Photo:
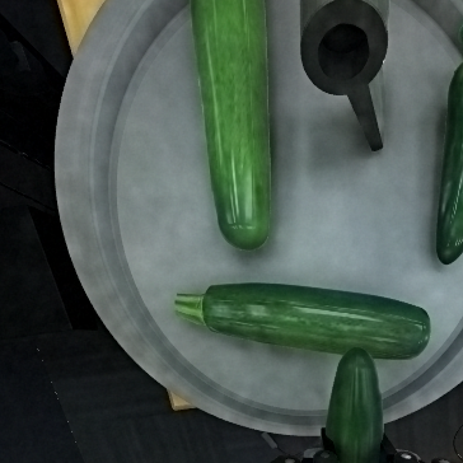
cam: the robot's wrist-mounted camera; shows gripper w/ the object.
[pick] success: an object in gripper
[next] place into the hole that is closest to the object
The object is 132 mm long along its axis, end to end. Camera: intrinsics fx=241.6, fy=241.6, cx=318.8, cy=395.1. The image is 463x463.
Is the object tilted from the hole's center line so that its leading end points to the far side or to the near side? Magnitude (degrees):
0 degrees

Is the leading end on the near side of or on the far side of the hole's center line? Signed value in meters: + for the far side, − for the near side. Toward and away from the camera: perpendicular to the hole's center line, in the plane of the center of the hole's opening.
0.0018

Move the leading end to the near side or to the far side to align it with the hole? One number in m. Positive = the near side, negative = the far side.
0.0018

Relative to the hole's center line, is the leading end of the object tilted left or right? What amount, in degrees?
0 degrees

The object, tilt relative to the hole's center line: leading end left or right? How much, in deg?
0 degrees
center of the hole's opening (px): [343, 54]
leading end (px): [357, 346]
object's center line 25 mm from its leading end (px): [356, 387]
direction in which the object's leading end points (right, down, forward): [-0.01, -0.97, -0.25]
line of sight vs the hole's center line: 49 degrees
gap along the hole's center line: 0.1335 m
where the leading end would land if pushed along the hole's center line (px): [368, 55]
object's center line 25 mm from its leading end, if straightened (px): [356, 387]
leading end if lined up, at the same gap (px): [338, 346]
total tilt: 0 degrees
